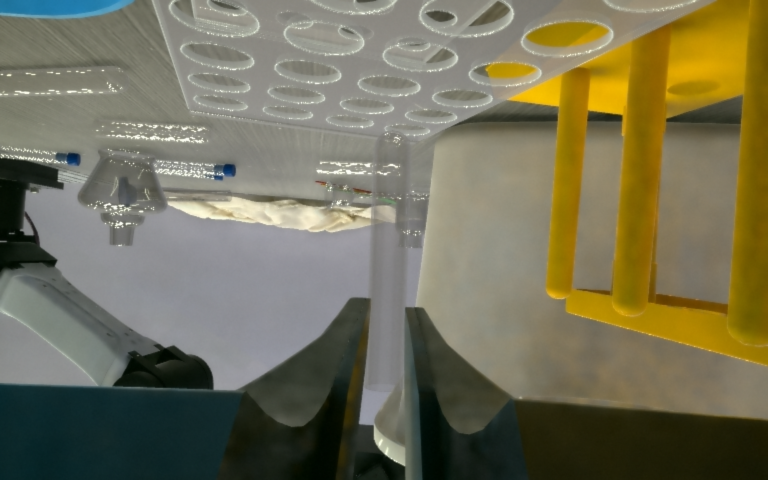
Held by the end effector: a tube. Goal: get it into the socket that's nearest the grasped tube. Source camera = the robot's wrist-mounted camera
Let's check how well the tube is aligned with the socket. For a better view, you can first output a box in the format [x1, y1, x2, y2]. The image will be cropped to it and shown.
[300, 90, 460, 250]
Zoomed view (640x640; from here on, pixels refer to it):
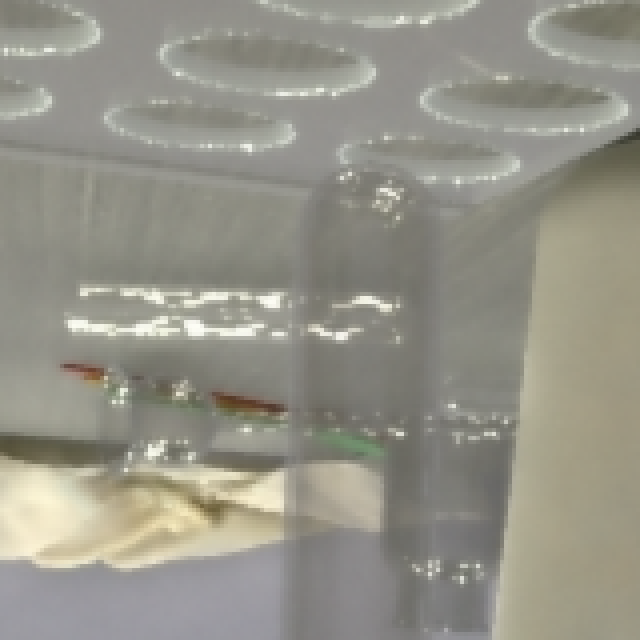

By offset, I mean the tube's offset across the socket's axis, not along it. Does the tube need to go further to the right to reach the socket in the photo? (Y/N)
Y

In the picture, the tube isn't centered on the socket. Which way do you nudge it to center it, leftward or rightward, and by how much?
Rightward, 4 mm

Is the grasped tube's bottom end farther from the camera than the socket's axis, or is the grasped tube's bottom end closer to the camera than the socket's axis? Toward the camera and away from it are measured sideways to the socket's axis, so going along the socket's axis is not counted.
Closer

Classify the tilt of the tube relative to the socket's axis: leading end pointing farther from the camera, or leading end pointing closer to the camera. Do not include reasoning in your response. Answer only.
Farther

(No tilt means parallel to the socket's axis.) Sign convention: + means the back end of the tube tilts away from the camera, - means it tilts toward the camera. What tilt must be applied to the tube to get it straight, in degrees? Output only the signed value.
+5

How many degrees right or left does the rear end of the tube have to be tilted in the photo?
2° left.

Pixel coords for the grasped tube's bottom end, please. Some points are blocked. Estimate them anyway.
(373, 165)

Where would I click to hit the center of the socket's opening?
(429, 161)

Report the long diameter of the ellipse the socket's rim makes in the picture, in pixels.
172 px

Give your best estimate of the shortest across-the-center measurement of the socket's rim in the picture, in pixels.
40 px

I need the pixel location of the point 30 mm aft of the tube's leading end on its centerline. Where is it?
(359, 547)

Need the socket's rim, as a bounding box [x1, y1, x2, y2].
[344, 140, 515, 181]

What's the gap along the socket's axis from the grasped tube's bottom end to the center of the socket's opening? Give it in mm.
1 mm

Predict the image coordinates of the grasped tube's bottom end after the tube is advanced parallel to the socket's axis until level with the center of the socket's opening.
(374, 152)

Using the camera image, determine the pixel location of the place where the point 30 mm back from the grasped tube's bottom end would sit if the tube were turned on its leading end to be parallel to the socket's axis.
(347, 548)

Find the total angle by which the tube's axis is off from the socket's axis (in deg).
5 deg

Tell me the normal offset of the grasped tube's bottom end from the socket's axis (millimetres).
5 mm
